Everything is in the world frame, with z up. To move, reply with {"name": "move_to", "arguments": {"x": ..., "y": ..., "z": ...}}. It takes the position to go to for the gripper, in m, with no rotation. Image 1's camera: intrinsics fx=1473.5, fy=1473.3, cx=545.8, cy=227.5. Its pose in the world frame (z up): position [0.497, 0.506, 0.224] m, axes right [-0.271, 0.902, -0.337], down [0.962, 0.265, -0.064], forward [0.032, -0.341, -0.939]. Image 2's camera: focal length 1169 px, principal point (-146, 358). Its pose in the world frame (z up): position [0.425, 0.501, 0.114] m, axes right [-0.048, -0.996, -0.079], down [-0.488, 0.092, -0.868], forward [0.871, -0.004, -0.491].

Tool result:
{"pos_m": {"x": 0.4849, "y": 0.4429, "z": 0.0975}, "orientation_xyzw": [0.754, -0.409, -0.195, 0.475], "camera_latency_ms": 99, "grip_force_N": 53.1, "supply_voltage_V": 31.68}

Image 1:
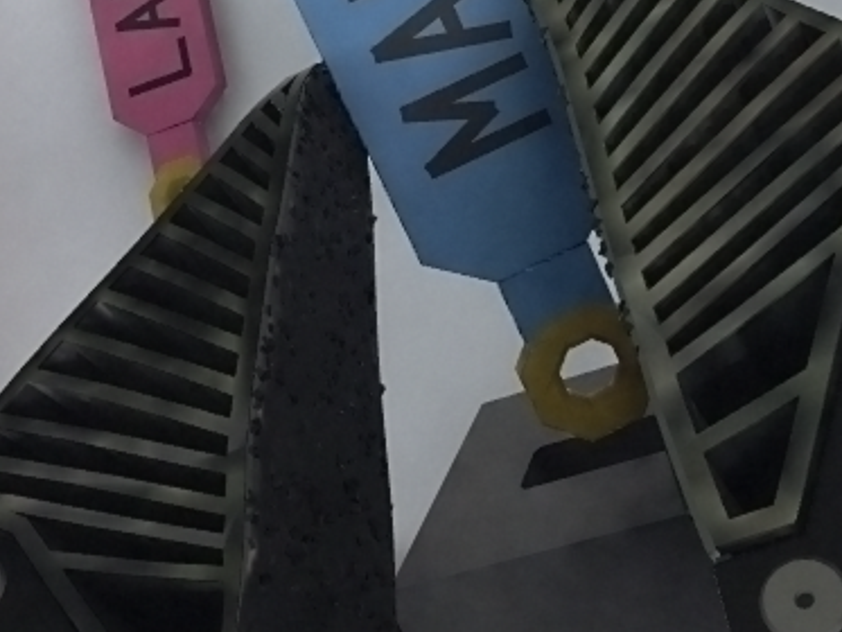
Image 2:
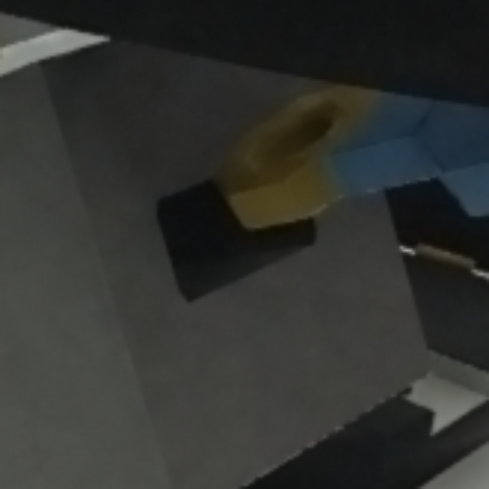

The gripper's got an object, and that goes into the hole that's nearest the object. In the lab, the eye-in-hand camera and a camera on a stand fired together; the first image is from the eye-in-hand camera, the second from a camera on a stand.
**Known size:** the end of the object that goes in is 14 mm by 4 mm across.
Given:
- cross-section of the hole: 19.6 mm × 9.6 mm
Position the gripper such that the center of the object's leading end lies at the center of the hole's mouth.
{"name": "move_to", "arguments": {"x": 0.4885, "y": 0.4410, "z": 0.0911}}
